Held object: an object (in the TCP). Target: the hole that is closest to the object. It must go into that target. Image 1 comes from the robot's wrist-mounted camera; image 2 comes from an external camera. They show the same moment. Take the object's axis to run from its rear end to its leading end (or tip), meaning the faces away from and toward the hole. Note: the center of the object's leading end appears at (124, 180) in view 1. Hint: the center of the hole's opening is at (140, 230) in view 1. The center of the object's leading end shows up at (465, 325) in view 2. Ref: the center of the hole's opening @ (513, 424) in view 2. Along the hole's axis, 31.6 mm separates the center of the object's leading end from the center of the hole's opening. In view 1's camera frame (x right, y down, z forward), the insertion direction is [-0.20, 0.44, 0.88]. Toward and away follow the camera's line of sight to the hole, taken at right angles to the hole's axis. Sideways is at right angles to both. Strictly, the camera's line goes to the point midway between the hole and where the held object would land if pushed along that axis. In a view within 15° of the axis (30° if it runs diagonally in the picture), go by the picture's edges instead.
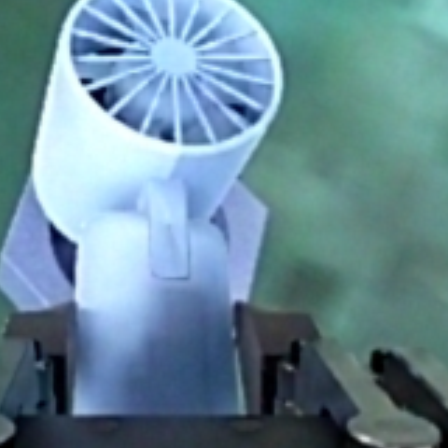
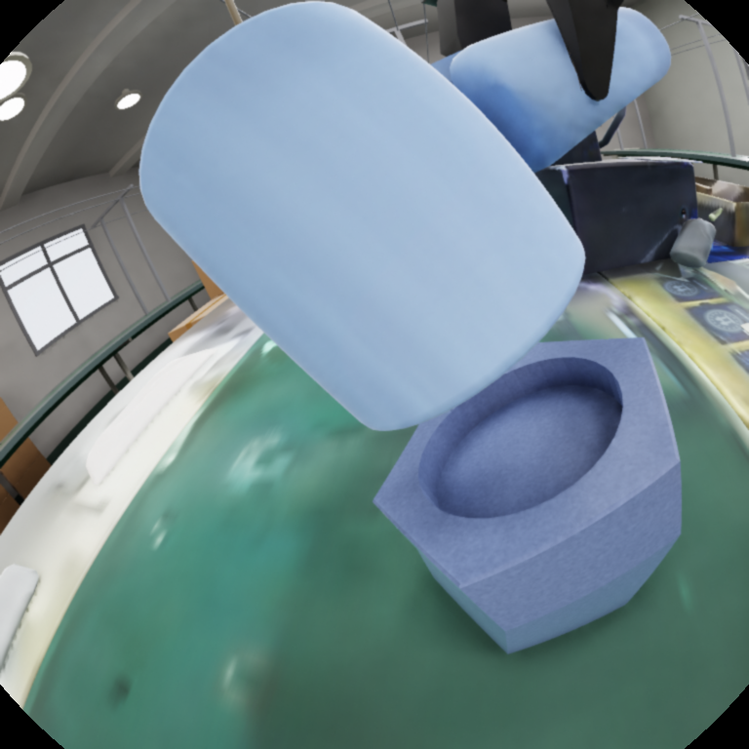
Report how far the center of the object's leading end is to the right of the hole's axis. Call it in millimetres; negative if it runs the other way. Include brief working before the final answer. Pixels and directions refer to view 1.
Leading end at (124, 180), hole at (140, 230)
Gap along the axis ≈ 31.6 mm
Pushed straight in, it lands at (104, 221)
Its miss has a component of 36.1 px to the left
Scale that way ≈ 3.25 px/mm
Offset = 36.1 / 3.25 = 11.1 mm
Answer: -11.1

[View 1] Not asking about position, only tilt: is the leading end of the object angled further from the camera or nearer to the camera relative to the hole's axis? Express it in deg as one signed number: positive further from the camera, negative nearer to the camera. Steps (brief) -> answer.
If it were straight, the object would be seen about 26° from end-on
It's seen about 35° from end-on
Its rear end leans 35 - 26 = 9° further from the camera, so its leading end points nearer to the camera
Answer: -9
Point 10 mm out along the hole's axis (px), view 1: (147, 218)
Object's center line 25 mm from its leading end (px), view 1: (145, 129)
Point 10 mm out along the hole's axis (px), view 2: (497, 393)
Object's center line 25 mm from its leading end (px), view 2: (373, 223)
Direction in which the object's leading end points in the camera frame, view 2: [0.68, 0.70, 0.21]
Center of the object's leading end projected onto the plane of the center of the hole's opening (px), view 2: (531, 445)
